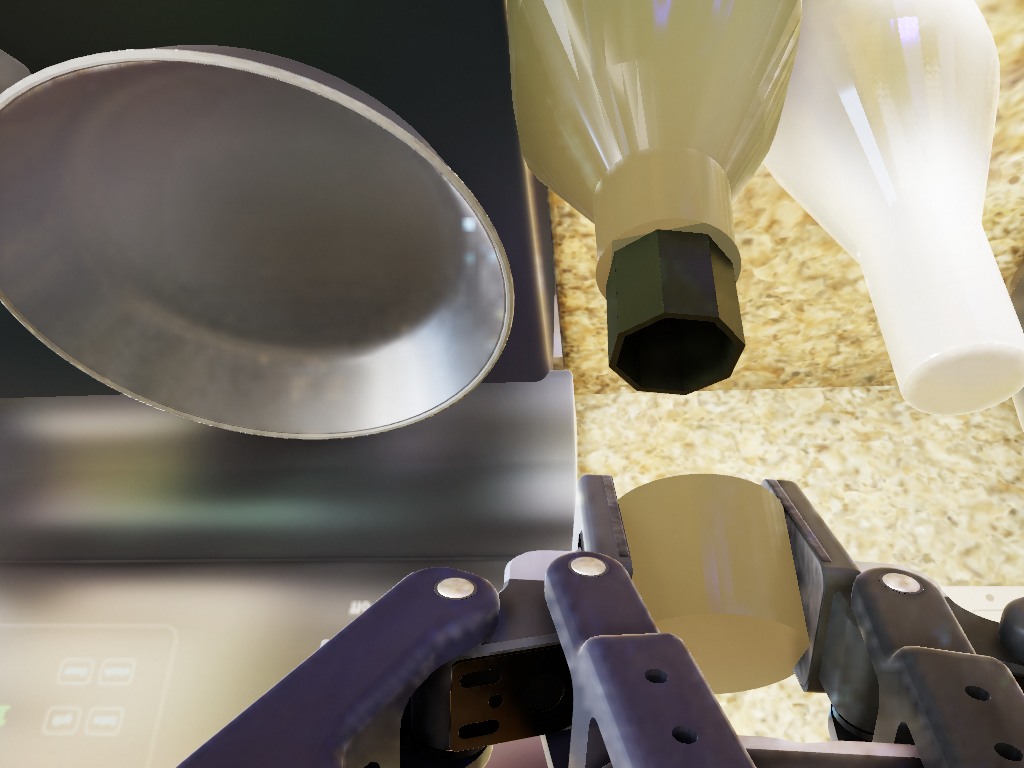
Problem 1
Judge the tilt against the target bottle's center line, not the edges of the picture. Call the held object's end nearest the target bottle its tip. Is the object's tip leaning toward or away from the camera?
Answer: It's leaning away from the camera.
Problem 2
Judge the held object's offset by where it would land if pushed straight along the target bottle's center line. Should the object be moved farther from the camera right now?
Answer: No
